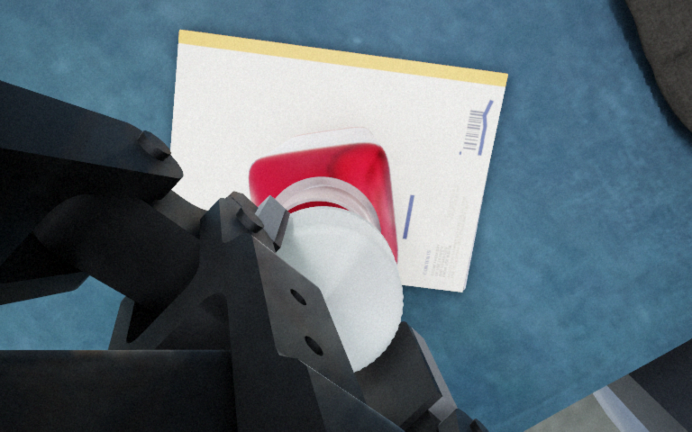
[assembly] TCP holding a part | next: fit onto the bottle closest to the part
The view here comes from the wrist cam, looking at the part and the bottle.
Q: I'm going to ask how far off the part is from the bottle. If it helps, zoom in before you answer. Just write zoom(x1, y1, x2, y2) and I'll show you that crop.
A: zoom(180, 80, 470, 370)
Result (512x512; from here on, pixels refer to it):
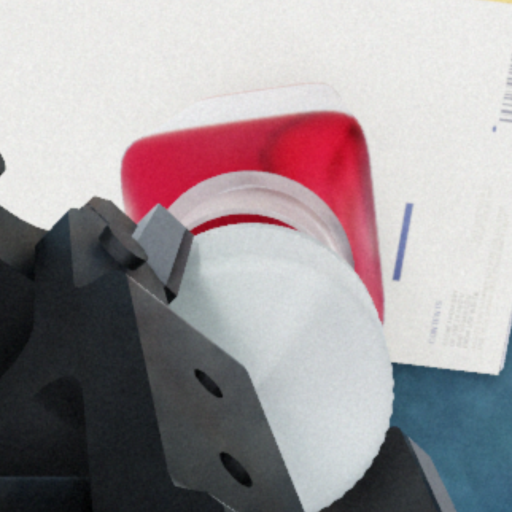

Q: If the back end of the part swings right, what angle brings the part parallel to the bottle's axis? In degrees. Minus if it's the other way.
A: 0

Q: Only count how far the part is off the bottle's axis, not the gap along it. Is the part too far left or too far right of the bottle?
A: right

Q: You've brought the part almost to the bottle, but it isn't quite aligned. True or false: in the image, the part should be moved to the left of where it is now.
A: True

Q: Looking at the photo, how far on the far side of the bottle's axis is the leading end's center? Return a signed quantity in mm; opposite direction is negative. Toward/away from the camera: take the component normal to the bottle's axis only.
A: 2.5

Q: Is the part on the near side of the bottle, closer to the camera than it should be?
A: No

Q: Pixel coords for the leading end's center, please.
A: (252, 351)

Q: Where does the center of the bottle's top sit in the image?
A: (244, 307)

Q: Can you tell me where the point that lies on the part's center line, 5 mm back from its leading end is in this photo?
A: (251, 363)

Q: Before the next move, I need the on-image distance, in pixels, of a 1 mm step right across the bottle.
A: 5.9

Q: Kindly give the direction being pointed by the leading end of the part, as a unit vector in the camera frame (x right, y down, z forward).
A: [-0.01, -0.24, 0.97]

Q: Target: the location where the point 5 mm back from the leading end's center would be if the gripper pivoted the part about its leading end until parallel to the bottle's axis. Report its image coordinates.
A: (250, 362)

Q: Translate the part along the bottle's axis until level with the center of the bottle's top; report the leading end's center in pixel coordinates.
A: (255, 323)
